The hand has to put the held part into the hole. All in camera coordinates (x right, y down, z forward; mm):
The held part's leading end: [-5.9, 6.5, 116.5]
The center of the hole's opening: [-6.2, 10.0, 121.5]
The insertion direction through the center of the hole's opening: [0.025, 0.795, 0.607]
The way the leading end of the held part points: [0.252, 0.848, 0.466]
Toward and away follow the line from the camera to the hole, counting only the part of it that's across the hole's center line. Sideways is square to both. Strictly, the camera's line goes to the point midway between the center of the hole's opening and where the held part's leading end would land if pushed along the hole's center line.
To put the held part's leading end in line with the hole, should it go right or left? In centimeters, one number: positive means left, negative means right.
0.03
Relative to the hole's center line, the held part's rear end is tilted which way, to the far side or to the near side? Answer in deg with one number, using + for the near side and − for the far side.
-10
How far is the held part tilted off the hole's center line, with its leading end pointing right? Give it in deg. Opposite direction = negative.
12
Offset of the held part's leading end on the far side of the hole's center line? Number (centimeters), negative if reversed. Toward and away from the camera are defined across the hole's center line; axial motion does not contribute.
-0.19
